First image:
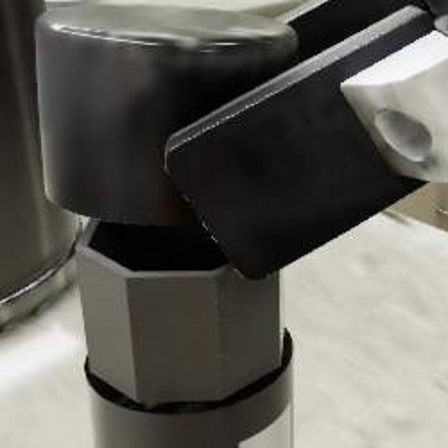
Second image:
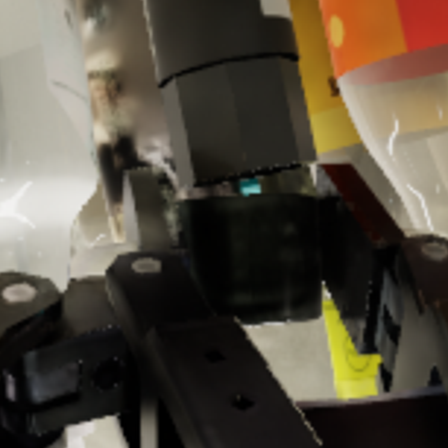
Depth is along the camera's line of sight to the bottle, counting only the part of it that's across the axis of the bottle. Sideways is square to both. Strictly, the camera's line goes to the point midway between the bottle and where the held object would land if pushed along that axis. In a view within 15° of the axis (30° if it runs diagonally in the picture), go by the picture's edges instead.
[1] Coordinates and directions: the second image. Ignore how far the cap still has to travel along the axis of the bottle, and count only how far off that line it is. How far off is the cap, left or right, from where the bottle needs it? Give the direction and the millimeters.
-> 3.7 mm left

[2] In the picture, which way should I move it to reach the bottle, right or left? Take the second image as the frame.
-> right

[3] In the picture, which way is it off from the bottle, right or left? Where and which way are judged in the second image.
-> left

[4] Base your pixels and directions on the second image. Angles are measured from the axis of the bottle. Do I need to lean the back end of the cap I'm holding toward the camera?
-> No.

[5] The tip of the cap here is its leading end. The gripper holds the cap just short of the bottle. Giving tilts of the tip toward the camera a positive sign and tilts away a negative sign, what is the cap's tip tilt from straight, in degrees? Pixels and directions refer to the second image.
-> -4°

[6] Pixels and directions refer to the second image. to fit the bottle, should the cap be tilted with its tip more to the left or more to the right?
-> left
